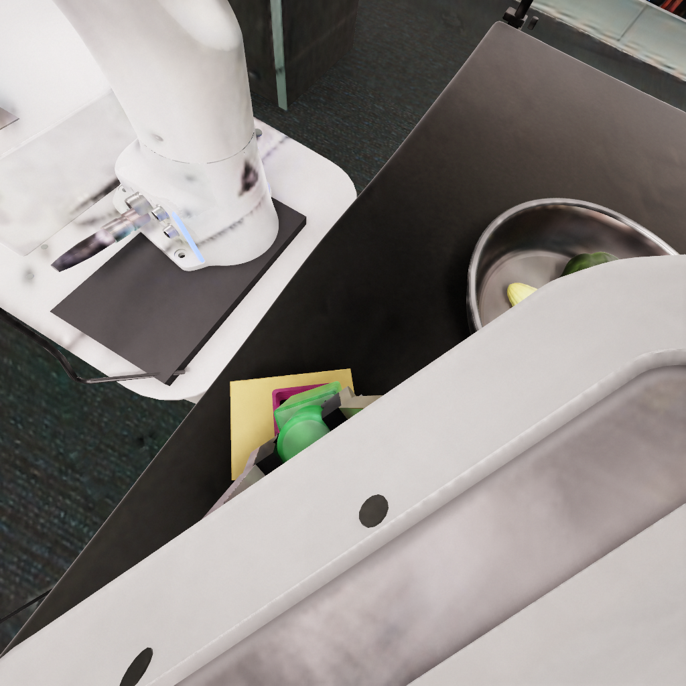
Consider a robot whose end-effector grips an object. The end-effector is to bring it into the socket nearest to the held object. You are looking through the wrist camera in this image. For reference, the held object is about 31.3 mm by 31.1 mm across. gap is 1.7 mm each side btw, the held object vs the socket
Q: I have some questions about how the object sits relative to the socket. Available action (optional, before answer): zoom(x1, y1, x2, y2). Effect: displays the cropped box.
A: zoom(270, 340, 420, 490)
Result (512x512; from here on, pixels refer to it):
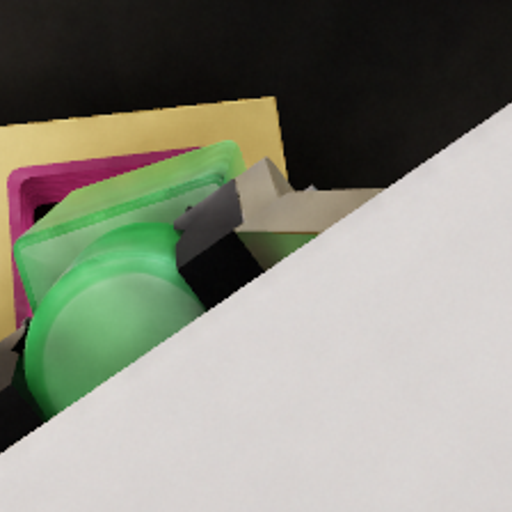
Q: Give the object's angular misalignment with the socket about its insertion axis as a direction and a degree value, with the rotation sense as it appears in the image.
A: anticlockwise 11 deg
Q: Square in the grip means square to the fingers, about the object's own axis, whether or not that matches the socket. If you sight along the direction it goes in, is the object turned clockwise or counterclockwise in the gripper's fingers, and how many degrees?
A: Clockwise, 16 degrees
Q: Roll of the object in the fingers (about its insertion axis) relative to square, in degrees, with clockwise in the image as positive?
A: 16°
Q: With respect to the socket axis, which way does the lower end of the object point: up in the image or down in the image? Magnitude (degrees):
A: Up, 19 degrees
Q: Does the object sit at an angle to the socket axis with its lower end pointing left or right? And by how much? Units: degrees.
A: Right, 9 degrees
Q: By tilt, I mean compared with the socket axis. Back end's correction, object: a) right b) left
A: a
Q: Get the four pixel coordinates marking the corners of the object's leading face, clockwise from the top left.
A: [66, 192], [236, 135], [294, 309], [123, 365]
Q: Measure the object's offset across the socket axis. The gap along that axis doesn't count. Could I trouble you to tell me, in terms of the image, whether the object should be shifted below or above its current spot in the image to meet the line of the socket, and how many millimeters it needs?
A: Below, 1.5 mm
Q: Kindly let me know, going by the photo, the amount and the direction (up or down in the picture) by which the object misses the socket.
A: Up, 1.5 mm
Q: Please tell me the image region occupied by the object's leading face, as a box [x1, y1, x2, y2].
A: [66, 135, 294, 365]
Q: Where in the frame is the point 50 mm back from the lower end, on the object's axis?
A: [134, 351]
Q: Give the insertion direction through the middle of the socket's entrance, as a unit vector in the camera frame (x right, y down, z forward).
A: [-0.13, 0.34, 0.93]
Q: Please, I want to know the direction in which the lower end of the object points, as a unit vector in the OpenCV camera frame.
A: [0.04, 0.01, 1.00]
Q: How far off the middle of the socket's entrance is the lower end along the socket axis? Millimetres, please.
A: Unclear from nearly end-on: probably 6 to 25 mm. A side view would settle it.
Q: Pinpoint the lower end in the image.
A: [179, 250]
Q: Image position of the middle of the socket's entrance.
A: [123, 263]
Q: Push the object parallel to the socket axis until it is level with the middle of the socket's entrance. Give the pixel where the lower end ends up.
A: [176, 255]
